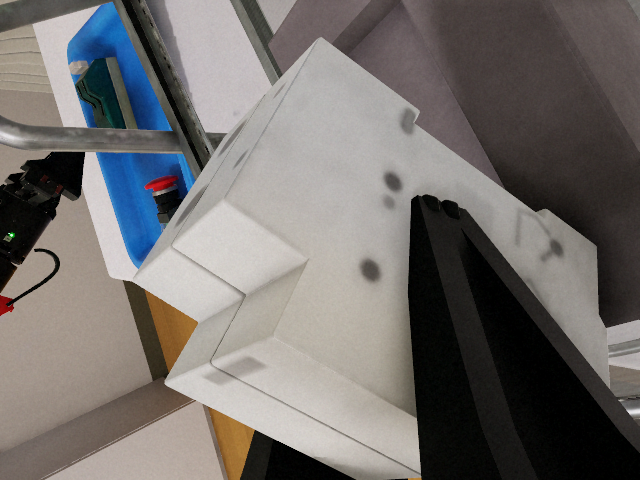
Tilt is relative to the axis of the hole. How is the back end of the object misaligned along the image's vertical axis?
Tilted down
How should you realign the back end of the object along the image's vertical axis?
Tilt it up
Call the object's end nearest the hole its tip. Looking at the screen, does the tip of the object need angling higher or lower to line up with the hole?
Lower
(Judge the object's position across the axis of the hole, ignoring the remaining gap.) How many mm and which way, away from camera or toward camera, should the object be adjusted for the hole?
19 mm away from the camera.
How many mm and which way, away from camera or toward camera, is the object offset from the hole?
19 mm toward the camera.
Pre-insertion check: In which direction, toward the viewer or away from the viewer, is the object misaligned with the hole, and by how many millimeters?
Toward the viewer, 19 mm
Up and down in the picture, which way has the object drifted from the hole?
Down
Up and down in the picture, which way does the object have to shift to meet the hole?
Up
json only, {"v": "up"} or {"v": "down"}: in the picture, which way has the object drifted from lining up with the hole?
{"v": "down"}
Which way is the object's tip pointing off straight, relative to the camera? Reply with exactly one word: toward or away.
away
